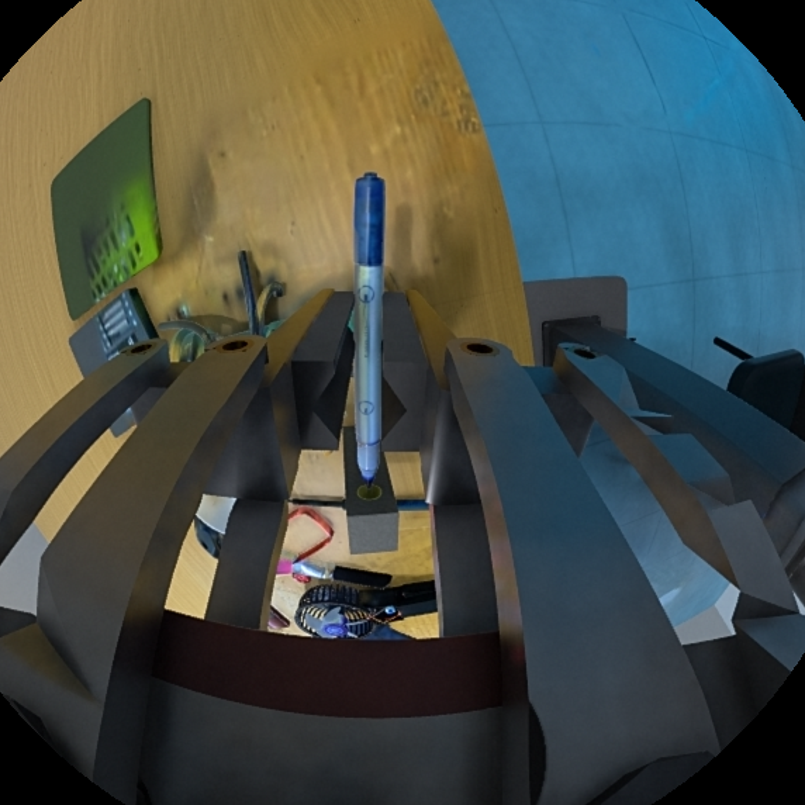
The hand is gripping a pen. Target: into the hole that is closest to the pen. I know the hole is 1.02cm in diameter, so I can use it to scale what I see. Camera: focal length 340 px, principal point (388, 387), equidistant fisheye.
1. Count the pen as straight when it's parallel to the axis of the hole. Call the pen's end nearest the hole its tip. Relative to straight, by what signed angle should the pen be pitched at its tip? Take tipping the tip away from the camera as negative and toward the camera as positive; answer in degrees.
+5°

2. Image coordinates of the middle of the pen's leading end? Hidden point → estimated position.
(369, 489)

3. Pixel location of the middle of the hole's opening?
(369, 492)

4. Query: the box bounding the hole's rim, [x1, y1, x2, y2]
[358, 485, 380, 499]

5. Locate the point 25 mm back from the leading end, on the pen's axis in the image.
(368, 445)

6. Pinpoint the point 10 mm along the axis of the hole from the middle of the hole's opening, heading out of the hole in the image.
(369, 474)

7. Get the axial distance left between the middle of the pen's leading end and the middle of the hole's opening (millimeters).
1.6

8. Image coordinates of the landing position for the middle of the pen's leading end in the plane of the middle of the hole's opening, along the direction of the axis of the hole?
(369, 492)

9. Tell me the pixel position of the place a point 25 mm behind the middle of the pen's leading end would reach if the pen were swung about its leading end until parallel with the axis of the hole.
(368, 442)

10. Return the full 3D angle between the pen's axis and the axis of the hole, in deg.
5
